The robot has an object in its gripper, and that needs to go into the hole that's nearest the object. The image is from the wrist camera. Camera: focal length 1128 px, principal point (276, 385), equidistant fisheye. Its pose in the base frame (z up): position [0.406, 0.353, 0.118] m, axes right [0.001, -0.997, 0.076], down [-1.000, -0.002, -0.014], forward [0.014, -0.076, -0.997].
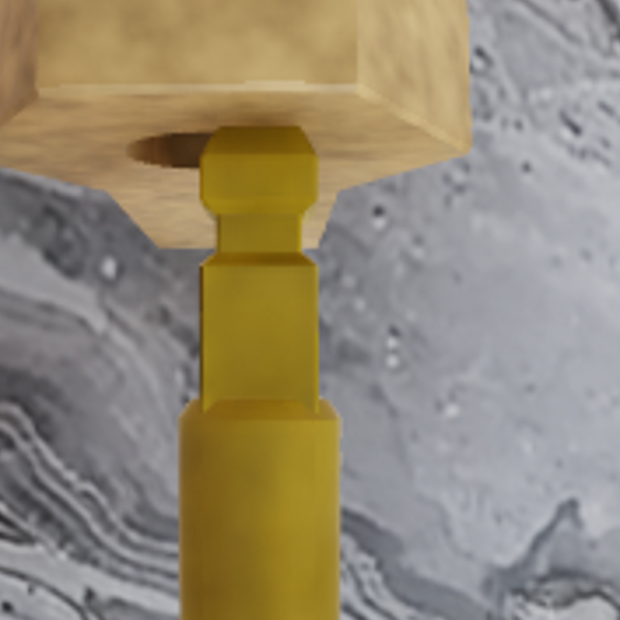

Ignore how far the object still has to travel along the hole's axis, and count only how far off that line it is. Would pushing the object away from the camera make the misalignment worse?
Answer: No

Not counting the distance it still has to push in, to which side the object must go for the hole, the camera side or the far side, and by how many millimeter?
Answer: To the far side, 10 mm.

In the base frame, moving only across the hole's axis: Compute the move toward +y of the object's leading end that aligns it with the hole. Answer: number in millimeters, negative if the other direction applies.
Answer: +3

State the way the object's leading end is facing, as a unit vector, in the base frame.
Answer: [1.00, 0.00, 0.02]

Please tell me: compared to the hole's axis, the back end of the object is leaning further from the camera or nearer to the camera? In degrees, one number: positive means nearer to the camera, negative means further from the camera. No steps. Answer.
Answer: -1

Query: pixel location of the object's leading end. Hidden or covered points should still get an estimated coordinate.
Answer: (259, 133)

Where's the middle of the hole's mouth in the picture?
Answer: (211, 152)

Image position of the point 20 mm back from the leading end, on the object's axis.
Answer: (259, 401)

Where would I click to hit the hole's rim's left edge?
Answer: (123, 152)

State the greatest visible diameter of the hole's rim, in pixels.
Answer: 177

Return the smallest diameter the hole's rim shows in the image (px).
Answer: 39

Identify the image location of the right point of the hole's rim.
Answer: (300, 152)

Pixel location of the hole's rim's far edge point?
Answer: (213, 170)

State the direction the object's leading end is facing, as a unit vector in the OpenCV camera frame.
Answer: [0.00, -1.00, 0.00]

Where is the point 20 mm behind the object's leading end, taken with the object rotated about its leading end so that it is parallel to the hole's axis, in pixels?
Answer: (259, 401)

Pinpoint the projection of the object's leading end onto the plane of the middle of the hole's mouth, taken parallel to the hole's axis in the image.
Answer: (259, 122)
